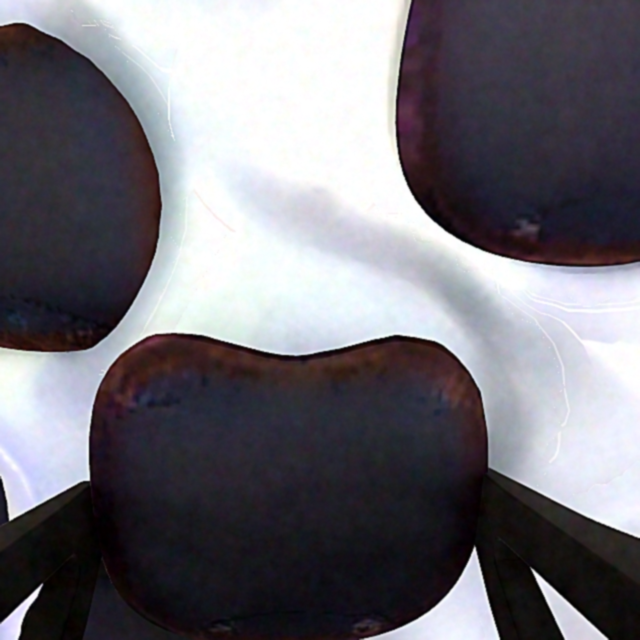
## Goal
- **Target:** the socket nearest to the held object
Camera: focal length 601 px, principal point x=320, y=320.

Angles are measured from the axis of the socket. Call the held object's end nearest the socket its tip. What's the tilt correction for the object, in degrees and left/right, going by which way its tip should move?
10.9° right

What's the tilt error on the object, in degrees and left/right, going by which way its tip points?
10.9° left

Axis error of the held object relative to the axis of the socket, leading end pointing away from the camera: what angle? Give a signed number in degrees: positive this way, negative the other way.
-2.8

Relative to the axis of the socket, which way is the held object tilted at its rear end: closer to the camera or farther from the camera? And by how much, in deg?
Farther, 2.8 degrees

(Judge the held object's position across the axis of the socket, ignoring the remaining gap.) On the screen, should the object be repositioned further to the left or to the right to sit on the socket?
It should be repositioned further to the right.

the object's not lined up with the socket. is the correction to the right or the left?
to the right

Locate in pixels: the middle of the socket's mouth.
x=359, y=435

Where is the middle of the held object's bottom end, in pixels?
x=288, y=494

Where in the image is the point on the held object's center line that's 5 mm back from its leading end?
x=288, y=511

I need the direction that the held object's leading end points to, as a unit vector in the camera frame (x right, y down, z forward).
[-0.05, -0.40, 0.92]

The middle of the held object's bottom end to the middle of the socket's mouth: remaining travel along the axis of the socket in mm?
26.4 mm

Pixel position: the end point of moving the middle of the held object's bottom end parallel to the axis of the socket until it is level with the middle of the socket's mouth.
x=307, y=429
